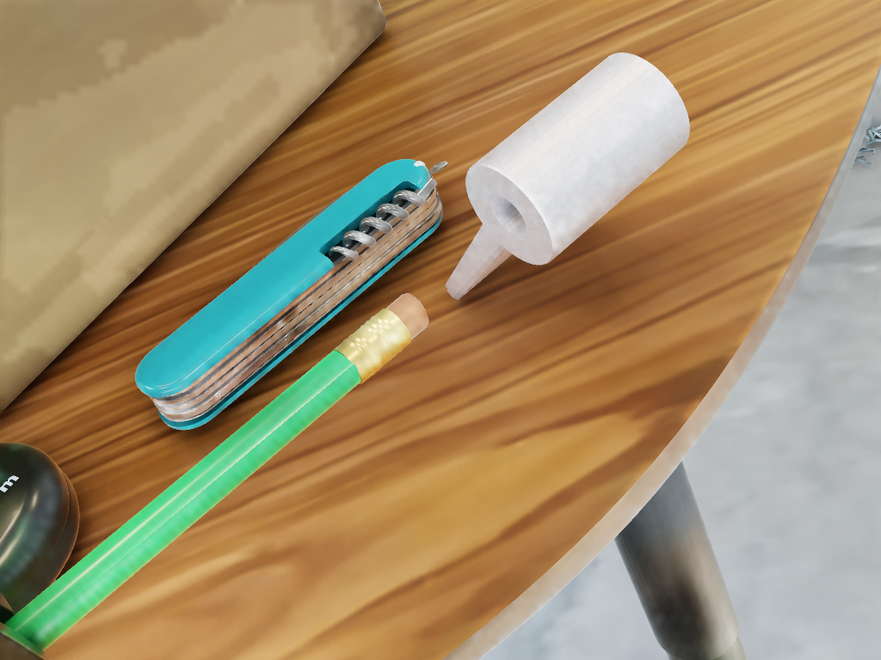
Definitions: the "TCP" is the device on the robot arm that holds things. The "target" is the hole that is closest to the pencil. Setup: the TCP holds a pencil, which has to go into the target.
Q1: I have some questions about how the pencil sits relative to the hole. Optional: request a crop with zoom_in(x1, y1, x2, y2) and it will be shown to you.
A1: zoom_in(300, 130, 610, 440)
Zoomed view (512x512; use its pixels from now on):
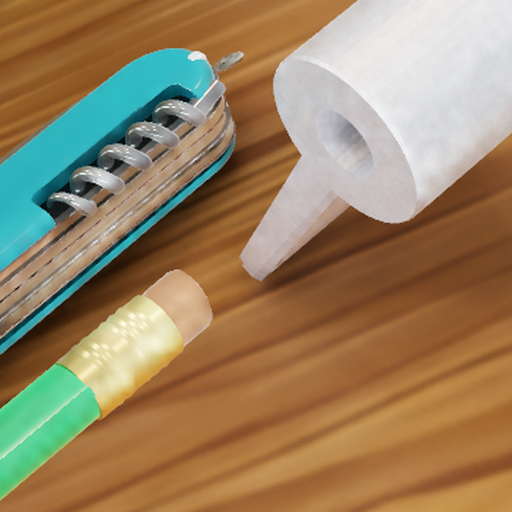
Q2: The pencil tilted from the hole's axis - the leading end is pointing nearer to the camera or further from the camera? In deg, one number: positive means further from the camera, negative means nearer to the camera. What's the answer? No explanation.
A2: -1
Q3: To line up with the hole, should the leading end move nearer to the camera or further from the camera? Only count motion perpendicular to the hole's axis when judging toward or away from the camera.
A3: Nearer
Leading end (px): (196, 292)
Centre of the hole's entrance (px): (343, 142)
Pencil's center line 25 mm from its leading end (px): (41, 422)
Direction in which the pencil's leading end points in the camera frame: [0.72, -0.62, 0.32]
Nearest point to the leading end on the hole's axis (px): (188, 271)
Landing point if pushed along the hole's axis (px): (349, 164)
